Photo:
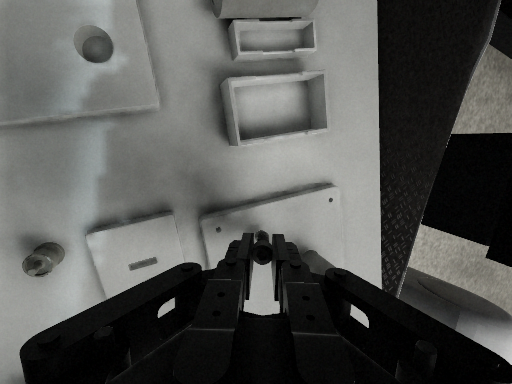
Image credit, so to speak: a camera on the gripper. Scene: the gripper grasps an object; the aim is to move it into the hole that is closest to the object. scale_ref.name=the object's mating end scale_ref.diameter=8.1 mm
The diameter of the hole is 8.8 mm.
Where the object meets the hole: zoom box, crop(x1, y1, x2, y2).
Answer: crop(220, 200, 320, 300)
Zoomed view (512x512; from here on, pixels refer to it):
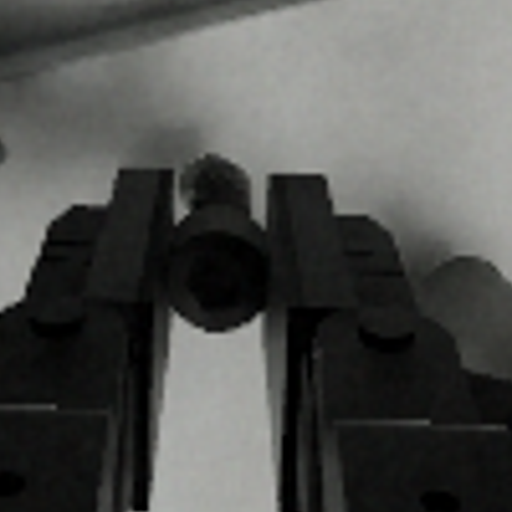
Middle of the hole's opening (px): (208, 185)
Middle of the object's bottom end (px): (222, 189)
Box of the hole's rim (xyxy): [178, 155, 237, 215]
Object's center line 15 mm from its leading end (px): (220, 235)
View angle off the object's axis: 22 degrees
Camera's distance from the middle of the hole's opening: 18.5 cm
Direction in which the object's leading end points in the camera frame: [0.05, -0.20, 0.98]
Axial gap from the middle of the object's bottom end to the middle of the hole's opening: 6.4 mm
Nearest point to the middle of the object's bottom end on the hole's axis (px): (224, 202)
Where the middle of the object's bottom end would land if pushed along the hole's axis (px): (206, 173)
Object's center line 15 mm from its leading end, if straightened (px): (265, 232)
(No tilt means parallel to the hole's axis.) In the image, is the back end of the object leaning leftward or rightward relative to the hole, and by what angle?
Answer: Leftward, 22°
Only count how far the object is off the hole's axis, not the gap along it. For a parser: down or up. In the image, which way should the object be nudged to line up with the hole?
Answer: down
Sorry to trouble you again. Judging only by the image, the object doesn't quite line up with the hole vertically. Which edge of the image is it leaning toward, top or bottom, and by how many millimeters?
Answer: Top, 1.8 mm
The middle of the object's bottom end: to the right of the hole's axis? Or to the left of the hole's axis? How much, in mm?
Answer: 0.4 mm left
